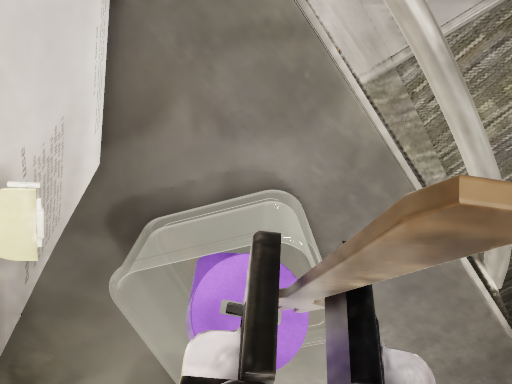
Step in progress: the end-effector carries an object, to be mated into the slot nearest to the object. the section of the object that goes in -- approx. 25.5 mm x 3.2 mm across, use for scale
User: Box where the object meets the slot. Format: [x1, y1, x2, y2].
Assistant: [180, 154, 410, 384]
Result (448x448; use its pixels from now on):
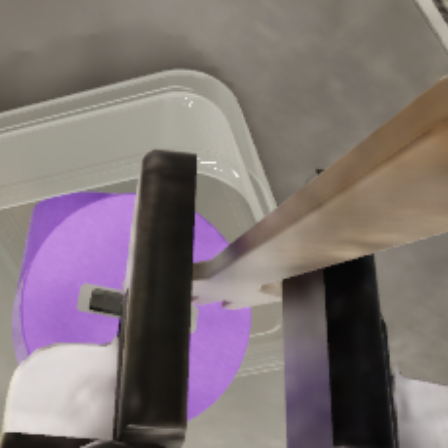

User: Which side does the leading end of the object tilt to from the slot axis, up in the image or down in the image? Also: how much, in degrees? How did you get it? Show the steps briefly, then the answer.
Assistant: Leading end at [178, 295]
50 mm back along its center line: [219, 277]
If it were straight, that would be at [245, 256]
The difference has a component of 21.2 px down in the image
At about 6.16 px/mm, that's 21.2 / 6.16 = 3.4 mm
Its back end leans asin(3.4 / 50) = 4° that way, so its leading end points up in the image
So: up, 4 degrees

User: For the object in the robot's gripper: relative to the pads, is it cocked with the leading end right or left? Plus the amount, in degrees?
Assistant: left, 1 degree

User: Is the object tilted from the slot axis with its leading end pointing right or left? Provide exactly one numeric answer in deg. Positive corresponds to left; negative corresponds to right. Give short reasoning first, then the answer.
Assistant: Leading end at [178, 295]
50 mm back along its center line: [219, 277]
If it were straight, that would be at [245, 256]
The difference has a component of 25.8 px left
At about 5.91 px/mm, that's 25.8 / 5.91 = 4.4 mm
Its back end leans asin(4.4 / 50) = 5° that way, so its leading end points right
So: -5

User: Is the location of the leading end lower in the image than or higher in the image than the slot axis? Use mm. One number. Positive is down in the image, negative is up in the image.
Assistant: 6.5

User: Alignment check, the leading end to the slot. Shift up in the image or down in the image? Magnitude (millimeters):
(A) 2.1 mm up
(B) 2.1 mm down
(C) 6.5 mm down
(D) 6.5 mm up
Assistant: D

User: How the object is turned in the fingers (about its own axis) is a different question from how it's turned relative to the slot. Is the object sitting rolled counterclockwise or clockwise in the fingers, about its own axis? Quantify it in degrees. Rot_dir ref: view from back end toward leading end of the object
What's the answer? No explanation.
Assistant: clockwise, 1 degree

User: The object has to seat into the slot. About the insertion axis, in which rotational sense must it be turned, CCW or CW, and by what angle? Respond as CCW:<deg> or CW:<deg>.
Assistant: CW:3
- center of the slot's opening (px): [138, 308]
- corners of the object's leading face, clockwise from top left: [122, 280], [236, 295], [235, 310], [120, 295]
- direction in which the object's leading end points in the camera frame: [-0.10, 0.28, 0.96]

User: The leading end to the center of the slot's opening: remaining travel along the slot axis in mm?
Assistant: Unclear from nearly end-on: probably 58 to 88 mm. A side view would help.
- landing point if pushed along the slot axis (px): [118, 330]
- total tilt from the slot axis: 6 degrees
